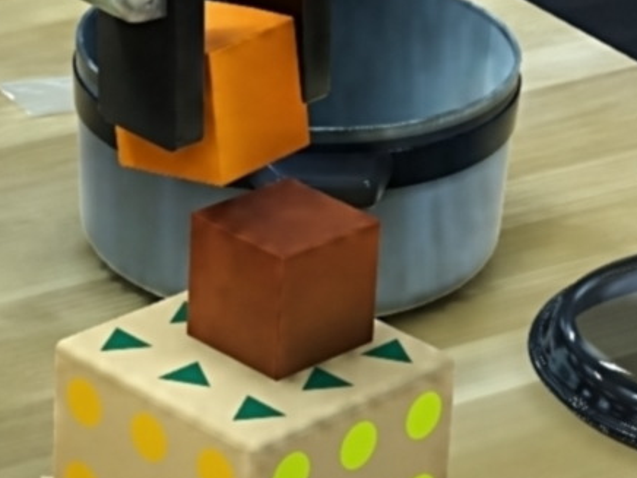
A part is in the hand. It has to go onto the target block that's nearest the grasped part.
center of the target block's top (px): (286, 215)
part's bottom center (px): (215, 155)
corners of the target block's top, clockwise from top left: (188, 211), (289, 175), (383, 219), (282, 257)
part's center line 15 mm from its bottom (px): (207, 78)
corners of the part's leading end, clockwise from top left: (118, 166), (208, 125), (311, 144), (222, 187)
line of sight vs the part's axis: 71°
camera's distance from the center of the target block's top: 61.4 cm
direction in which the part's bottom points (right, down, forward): [0.07, 0.94, 0.34]
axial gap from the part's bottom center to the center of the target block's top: 8.3 mm
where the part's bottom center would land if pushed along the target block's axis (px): (213, 196)
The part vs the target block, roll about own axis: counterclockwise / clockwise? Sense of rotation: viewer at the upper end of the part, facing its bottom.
counterclockwise
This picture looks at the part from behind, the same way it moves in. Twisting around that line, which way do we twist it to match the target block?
Clockwise.
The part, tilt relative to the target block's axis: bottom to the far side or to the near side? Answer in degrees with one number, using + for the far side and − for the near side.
-5
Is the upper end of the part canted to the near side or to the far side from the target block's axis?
far side
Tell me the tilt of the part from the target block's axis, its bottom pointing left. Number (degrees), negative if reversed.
-7
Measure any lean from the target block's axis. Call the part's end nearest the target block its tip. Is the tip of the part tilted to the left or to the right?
The tip is tilted to the right.
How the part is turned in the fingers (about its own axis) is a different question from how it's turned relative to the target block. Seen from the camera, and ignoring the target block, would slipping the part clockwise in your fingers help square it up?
Yes
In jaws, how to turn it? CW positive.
+7°
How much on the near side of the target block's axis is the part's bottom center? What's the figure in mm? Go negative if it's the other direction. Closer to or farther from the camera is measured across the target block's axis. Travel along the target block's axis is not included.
-7.1
